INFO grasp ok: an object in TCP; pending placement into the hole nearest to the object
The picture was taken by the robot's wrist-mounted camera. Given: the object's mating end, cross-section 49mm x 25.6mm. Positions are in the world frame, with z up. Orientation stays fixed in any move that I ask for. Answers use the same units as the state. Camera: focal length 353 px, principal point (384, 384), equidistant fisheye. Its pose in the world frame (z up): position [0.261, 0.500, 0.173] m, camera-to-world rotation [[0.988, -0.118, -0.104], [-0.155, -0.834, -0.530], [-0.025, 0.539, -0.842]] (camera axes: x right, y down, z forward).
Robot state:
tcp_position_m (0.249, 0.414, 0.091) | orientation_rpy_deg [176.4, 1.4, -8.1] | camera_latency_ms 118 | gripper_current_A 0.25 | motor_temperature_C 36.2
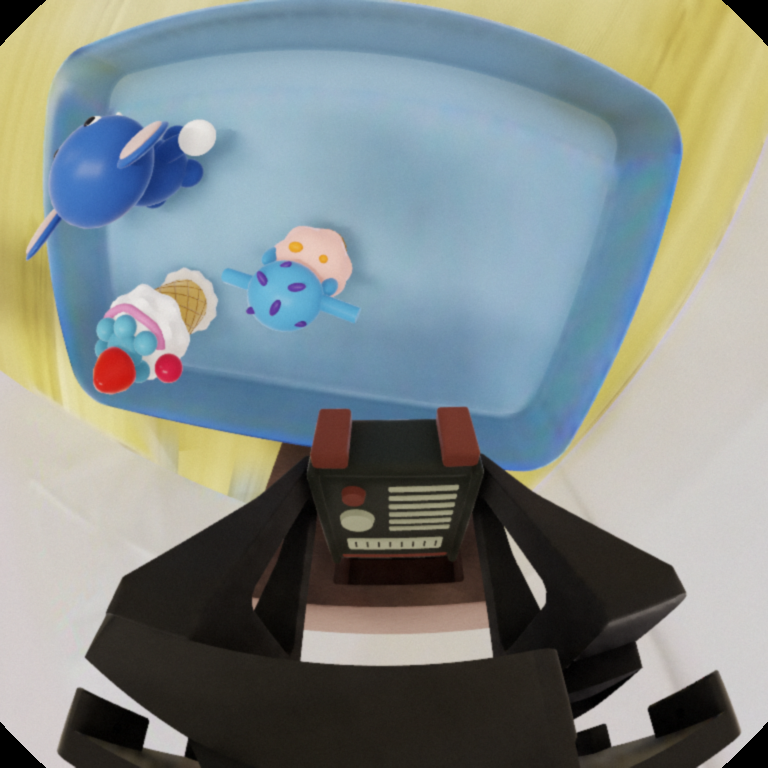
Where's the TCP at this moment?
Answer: (0.249, 0.414, 0.091)
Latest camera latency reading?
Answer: 118 ms
